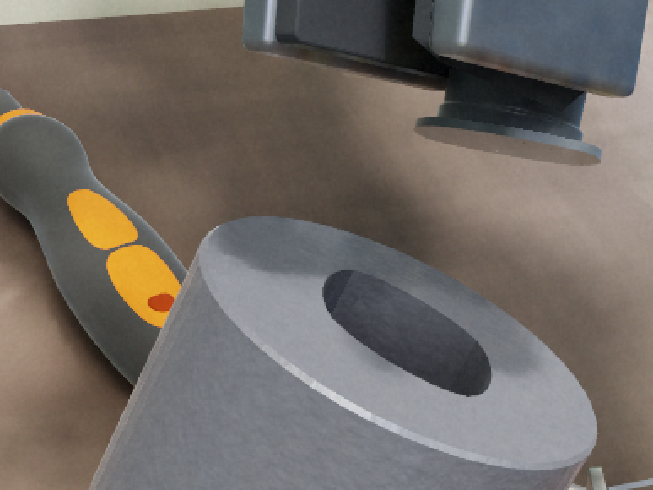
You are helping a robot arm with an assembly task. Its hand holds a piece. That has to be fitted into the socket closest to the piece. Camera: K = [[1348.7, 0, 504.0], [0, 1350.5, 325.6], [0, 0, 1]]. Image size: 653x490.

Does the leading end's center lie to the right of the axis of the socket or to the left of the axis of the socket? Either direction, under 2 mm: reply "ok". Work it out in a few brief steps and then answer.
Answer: Leading end at (505, 146), socket at (408, 330)
Gap along the axis ≈ 24.6 mm
Pushed straight in, it lands at (408, 329)
Its miss has a component of 0.0 px to the right
Scale that way ≈ 8.58 px/mm
Offset = 0.0 / 8.58 = 0.0 mm
Answer: ok

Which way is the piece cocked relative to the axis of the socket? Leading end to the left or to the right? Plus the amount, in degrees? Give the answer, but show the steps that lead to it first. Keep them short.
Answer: Leading end at (505, 146)
10 mm back along its center line: (522, 57)
If it were straight, that would be at (548, 66)
The difference has a component of 27.4 px to the left
At about 9.14 px/mm, that's 27.4 / 9.14 = 3.0 mm
Its tail end leans asin(3.0 / 10) = 17° that way, so its leading end points to the right
Answer: 17° right

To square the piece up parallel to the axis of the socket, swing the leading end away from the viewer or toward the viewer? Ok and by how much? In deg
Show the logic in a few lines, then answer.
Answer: If it were straight, the piece would be seen about 78° from end-on
It's seen about 96° from end-on
Its tail end leans 96 - 78 = 18° away from the viewer, so its leading end points toward the viewer
Answer: 18° away
